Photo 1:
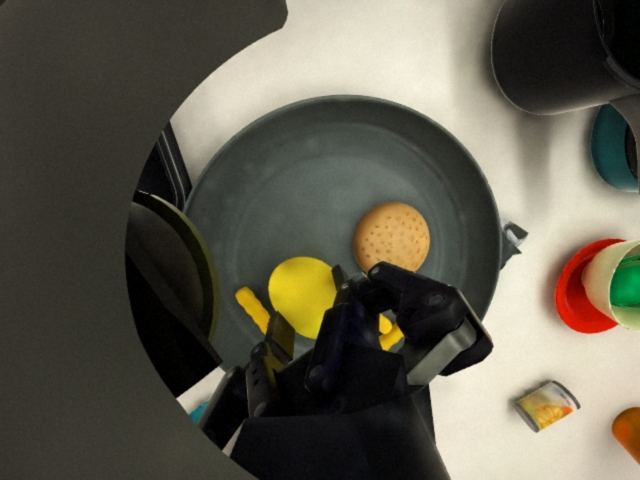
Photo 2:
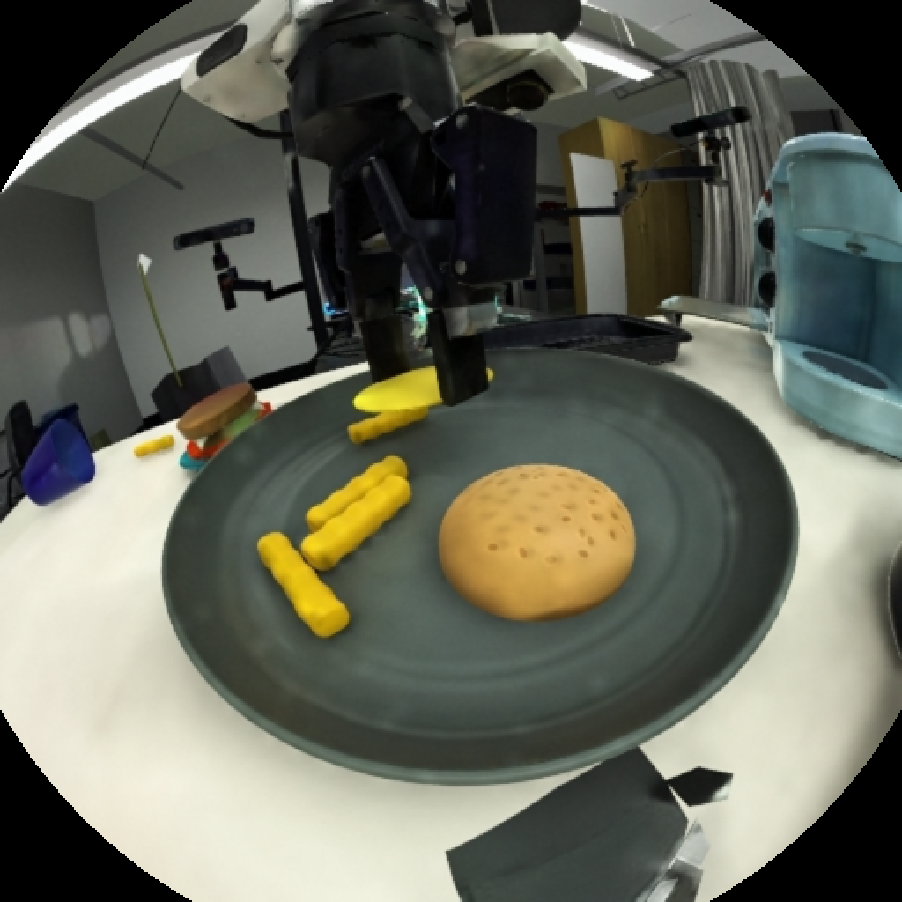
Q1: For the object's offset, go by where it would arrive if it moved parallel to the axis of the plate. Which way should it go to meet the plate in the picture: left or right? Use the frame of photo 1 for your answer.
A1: Right
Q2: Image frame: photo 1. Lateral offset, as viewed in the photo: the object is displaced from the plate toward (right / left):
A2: Left
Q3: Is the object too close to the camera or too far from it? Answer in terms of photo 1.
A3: Too far
